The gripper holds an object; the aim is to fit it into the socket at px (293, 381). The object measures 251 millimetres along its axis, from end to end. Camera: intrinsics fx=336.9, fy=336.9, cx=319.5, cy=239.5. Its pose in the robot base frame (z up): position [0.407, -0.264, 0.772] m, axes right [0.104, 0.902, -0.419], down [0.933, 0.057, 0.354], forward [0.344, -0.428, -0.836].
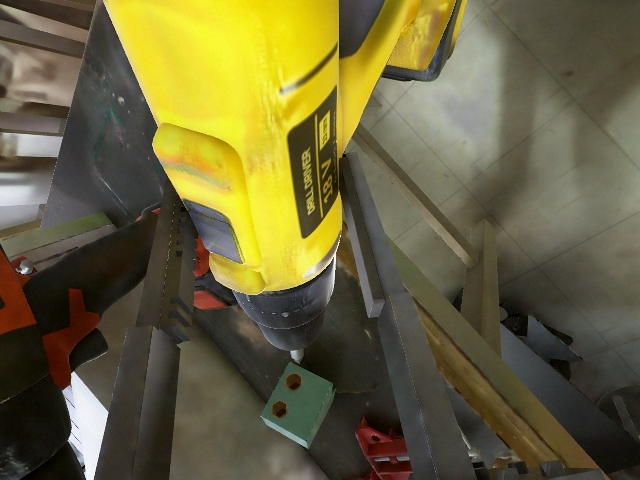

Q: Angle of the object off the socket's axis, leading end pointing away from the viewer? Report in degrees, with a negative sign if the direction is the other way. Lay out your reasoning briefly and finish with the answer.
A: Leading end at (299, 362)
50 mm back along its center line: (293, 336)
If it were straight, that would be at (294, 336)
The difference has a component of 0.3 px away from the viewer
At about 1.45 px/mm, that's 0.3 / 1.45 = 0.2 mm
Its tail end leans asin(0.2 / 50) = 0° that way
So: 0

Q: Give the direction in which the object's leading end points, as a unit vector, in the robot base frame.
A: [0.86, -0.28, -0.44]

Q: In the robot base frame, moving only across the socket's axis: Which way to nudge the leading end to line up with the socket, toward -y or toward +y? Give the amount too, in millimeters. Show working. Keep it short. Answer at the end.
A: Move to the right ≈ -7.8 mm, along [-0.04, 0.80, -0.60]
Move away from the viewer ≈ 4.9 mm, along [-0.52, -0.53, -0.67]
y: -7.8 × 0.8 + 4.9 × -0.53 = -8.8 mm
So: 8.8 mm -y

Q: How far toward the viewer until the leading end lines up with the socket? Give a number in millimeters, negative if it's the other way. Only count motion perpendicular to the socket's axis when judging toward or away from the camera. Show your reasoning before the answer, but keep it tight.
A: Leading end at (299, 362), socket at (293, 381)
Gap along the axis ≈ 58.6 mm
Pushed straight in, it lands at (303, 384)
Its miss has a component of 5.6 px toward the viewer
Scale that way ≈ 1.14 px/mm
Offset = 5.6 / 1.14 = 4.9 mm
So: -4.9

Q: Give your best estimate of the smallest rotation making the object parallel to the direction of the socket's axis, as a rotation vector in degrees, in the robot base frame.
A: [0, 0, 0]

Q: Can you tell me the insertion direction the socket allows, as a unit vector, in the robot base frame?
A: [0.85, -0.29, -0.43]

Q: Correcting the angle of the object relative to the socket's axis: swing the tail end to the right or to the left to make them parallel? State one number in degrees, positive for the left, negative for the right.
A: 0

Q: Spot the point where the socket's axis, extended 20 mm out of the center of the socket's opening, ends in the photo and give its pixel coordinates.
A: (291, 374)

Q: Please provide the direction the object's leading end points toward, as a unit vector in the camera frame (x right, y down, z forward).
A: [0.02, 0.63, 0.78]

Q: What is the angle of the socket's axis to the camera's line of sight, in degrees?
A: 17

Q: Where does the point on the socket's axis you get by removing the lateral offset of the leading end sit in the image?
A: (287, 359)
